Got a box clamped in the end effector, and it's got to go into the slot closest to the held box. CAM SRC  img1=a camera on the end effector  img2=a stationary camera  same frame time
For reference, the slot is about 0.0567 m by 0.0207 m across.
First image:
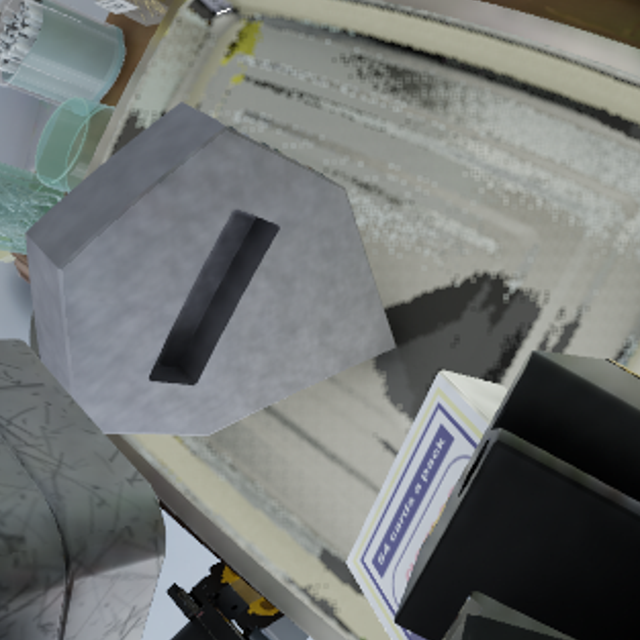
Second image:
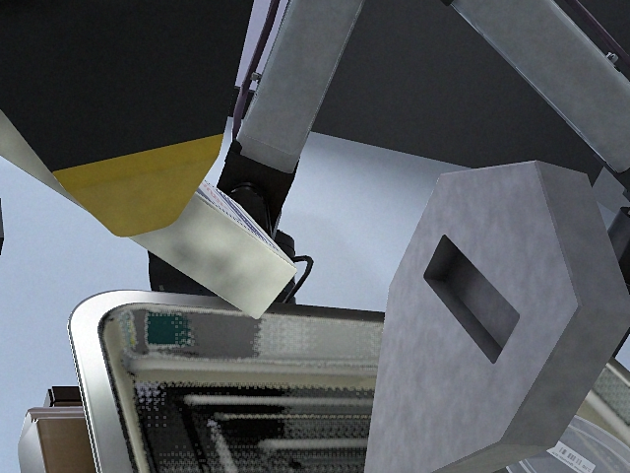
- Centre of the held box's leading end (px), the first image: [419, 475]
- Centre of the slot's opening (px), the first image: [212, 302]
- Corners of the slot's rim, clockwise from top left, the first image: [234, 207], [281, 226], [196, 385], [147, 381]
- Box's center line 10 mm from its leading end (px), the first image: [438, 500]
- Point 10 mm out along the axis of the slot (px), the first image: [231, 318]
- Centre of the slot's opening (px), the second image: [466, 294]
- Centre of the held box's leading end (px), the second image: [249, 258]
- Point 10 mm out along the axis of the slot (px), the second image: [444, 290]
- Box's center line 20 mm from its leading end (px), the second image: [201, 225]
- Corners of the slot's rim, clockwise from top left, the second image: [443, 232], [521, 315], [493, 365], [422, 276]
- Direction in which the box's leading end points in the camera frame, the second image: [0.67, 0.52, 0.53]
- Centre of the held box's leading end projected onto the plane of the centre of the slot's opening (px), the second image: [467, 294]
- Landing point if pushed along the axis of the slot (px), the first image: [212, 301]
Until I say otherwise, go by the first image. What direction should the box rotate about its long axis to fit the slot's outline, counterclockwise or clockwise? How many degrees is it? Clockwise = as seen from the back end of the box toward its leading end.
Clockwise, 9°
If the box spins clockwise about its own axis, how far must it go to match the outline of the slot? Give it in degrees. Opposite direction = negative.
9
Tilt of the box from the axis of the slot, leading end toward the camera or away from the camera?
Away
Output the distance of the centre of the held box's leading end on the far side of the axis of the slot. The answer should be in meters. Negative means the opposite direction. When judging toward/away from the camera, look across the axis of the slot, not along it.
0.000
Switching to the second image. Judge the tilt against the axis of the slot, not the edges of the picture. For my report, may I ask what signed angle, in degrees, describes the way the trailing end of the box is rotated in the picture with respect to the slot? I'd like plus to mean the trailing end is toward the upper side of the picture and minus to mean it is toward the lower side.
+22°
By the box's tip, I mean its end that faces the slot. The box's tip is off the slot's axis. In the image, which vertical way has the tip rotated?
Down
